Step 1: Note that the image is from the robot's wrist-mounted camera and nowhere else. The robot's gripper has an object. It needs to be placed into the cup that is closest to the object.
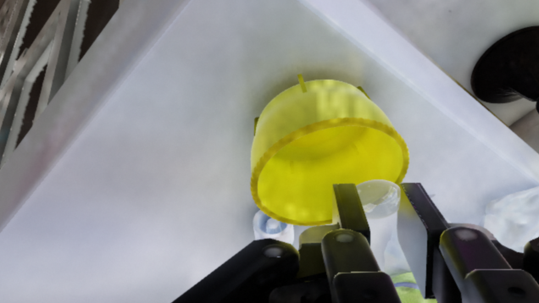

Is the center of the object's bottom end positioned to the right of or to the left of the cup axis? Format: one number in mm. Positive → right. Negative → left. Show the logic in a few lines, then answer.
Leading end at (374, 193), cup at (331, 179)
Gap along the axis ≈ 11.0 mm
Pushed straight in, it lands at (365, 169)
Its miss has a component of 35.6 px right
Scale that way ≈ 2.78 px/mm
Offset = 35.6 / 2.78 = 12.8 mm
Answer: +12.8
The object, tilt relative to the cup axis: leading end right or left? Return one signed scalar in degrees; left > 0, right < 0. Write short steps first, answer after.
Leading end at (374, 193)
10 mm back along its center line: (378, 218)
If it were straight, that would be at (383, 216)
The difference has a component of 5.2 px left
At about 3.04 px/mm, that's 5.2 / 3.04 = 1.7 mm
Its tail end leans asin(1.7 / 10) = 10° that way, so its leading end points right
Answer: -10
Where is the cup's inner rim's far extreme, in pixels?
(346, 217)
